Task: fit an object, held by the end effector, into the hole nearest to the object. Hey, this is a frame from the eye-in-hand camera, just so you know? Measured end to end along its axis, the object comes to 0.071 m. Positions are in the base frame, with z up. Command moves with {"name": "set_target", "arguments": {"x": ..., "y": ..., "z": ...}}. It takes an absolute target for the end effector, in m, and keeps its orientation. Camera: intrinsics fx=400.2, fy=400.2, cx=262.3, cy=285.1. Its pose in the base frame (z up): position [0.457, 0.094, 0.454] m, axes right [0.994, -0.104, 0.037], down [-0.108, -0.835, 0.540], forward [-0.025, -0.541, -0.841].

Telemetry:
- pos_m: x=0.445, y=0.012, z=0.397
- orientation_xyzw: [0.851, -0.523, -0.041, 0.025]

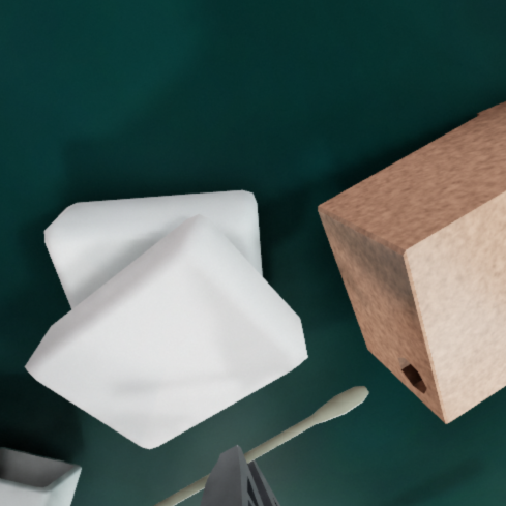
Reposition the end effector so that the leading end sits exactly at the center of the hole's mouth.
{"name": "set_target", "arguments": {"x": 0.457, "y": 0.012, "z": 0.394}}
